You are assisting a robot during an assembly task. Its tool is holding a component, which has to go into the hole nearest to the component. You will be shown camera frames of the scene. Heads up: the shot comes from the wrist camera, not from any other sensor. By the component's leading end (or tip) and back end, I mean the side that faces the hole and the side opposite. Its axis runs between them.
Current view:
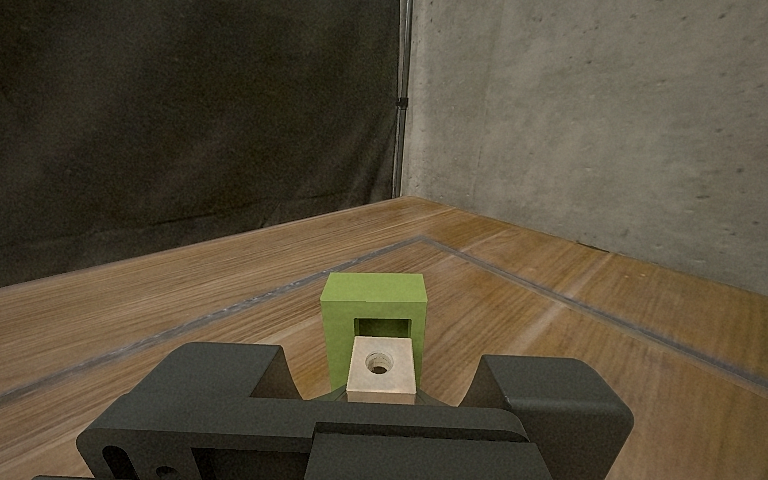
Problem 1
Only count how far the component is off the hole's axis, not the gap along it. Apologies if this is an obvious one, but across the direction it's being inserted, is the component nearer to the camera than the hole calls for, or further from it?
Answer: further
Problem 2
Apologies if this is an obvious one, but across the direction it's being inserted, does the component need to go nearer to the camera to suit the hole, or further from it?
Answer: nearer
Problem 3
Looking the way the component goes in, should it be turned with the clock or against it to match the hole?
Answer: Against it
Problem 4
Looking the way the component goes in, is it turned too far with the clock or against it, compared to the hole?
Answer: With it
